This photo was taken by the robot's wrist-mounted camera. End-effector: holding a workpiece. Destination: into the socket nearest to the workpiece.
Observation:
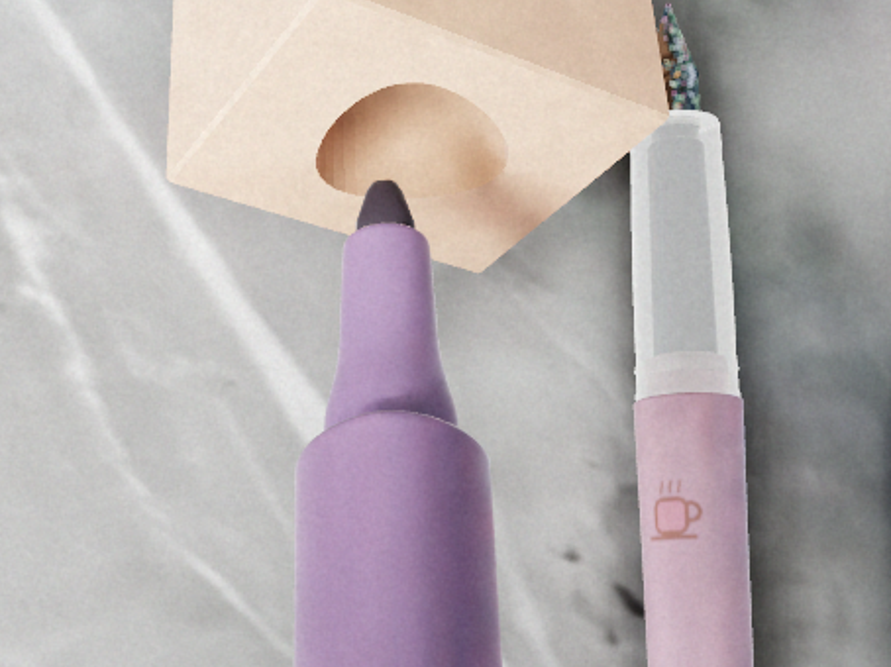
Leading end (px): (385, 177)
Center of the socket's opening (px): (411, 148)
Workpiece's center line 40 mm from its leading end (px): (396, 623)
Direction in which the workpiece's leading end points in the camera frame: [-0.02, -0.88, 0.48]
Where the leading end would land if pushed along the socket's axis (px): (382, 124)
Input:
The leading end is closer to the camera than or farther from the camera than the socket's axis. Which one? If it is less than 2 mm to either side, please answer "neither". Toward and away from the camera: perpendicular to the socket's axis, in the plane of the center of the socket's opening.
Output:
Closer
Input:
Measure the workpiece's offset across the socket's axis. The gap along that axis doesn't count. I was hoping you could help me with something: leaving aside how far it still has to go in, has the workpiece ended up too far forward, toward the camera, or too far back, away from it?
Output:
forward
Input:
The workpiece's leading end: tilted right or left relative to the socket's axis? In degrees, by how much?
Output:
Right, 1°
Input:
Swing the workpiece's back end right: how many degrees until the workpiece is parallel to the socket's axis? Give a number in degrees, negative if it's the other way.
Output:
1
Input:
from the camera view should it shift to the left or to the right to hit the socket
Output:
to the right
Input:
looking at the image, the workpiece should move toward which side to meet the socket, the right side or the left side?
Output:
the right side
